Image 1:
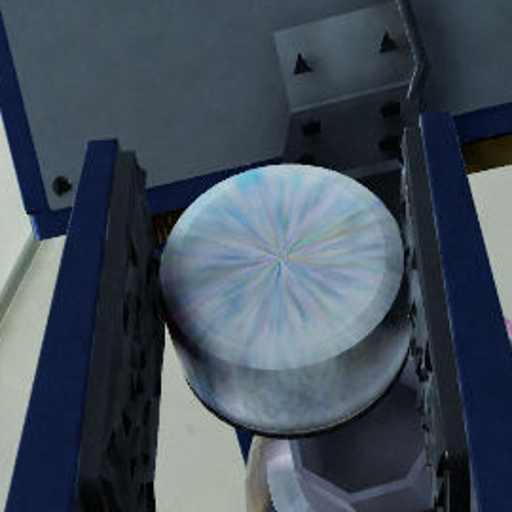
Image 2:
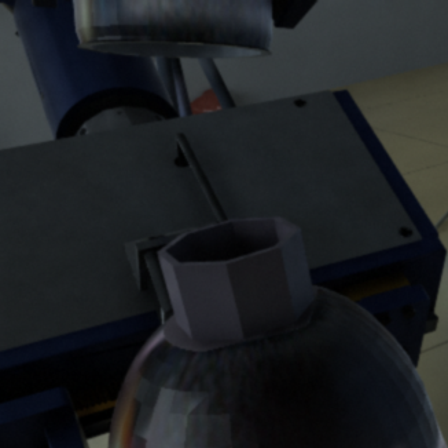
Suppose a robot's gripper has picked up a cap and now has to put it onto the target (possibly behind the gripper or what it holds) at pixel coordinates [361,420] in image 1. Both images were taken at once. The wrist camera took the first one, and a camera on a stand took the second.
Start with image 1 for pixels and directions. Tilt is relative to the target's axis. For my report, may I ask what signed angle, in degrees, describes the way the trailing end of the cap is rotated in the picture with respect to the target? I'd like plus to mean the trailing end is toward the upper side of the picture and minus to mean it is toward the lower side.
+9°

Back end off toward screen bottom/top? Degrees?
Toward screen top, 9°

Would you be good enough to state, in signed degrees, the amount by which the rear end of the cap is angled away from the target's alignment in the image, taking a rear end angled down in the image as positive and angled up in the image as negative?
-9°

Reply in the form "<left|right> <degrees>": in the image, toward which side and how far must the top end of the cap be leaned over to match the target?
left 11

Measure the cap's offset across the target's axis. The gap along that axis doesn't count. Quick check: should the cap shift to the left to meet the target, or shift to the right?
It should shift to the right.

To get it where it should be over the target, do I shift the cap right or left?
right

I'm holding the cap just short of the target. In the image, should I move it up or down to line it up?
down

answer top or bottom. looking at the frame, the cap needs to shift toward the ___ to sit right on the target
bottom

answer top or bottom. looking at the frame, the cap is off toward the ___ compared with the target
top
